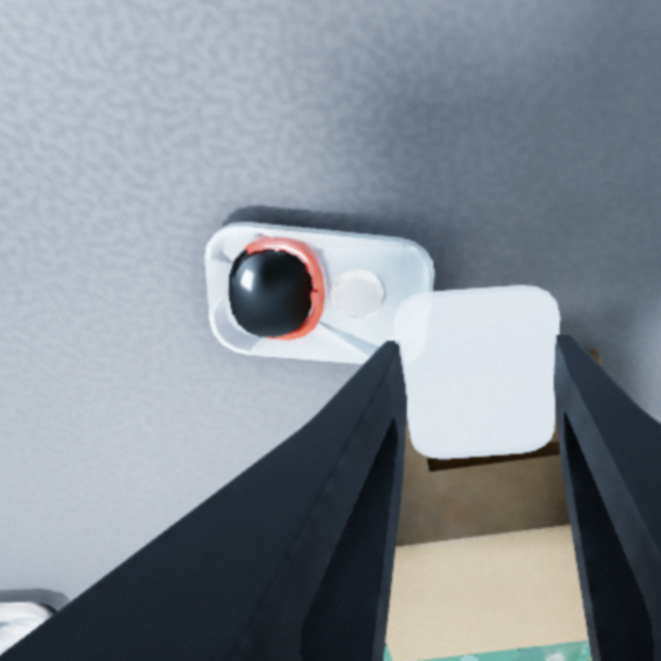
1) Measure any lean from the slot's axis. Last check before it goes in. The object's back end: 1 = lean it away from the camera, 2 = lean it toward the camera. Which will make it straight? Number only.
1
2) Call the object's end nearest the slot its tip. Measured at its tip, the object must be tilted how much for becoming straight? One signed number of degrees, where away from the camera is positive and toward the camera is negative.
-8°
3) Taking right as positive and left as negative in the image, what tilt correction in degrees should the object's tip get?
5°
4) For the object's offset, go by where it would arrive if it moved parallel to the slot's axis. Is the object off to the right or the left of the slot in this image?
The left
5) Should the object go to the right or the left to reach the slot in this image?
The right
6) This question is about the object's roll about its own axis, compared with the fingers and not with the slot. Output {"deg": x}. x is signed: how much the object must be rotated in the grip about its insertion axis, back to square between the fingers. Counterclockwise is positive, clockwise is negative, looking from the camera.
{"deg": -3}
